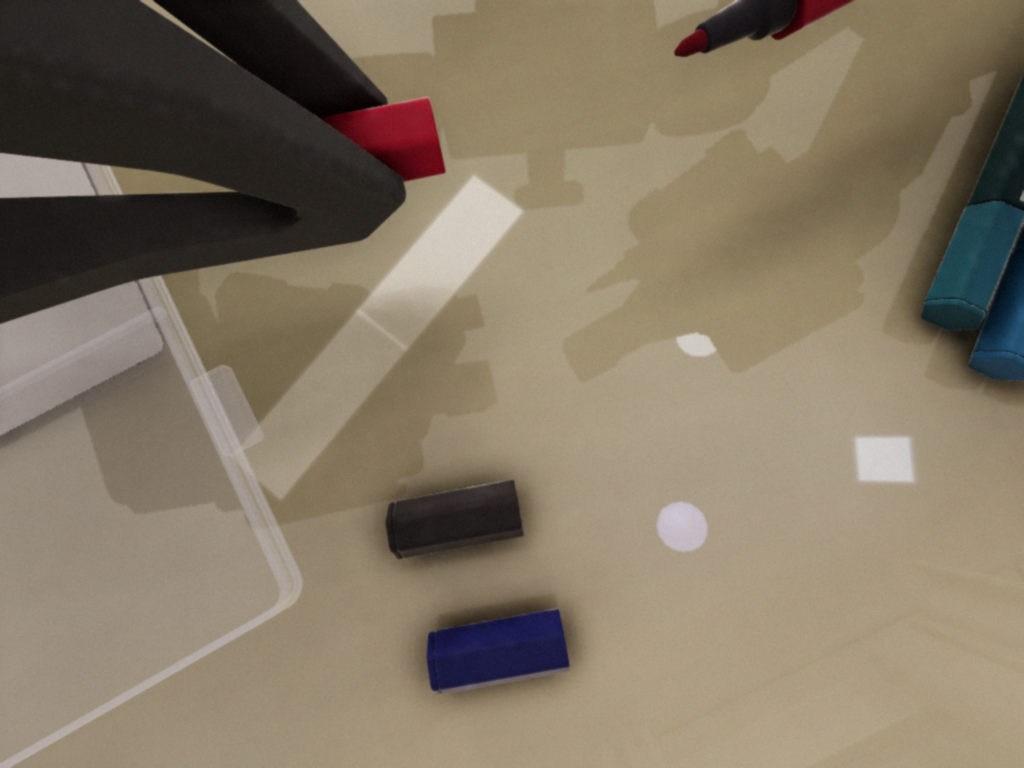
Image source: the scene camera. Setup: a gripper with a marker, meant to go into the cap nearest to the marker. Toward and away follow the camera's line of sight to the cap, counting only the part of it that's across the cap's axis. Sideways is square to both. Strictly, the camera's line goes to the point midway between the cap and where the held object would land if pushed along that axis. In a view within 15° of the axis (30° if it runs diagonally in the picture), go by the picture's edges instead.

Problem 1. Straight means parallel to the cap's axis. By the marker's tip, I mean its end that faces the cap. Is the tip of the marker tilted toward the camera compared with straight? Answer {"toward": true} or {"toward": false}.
{"toward": true}
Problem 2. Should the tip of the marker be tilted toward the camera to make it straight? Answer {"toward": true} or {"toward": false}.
{"toward": false}
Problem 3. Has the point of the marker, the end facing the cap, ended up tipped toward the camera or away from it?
Toward the camera
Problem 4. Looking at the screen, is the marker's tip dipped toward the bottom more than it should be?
Yes
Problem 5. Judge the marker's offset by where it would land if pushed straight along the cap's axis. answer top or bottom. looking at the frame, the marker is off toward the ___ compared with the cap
top
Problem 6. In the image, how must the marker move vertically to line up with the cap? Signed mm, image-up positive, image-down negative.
-4.4 mm
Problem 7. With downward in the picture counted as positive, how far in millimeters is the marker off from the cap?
-4.4 mm
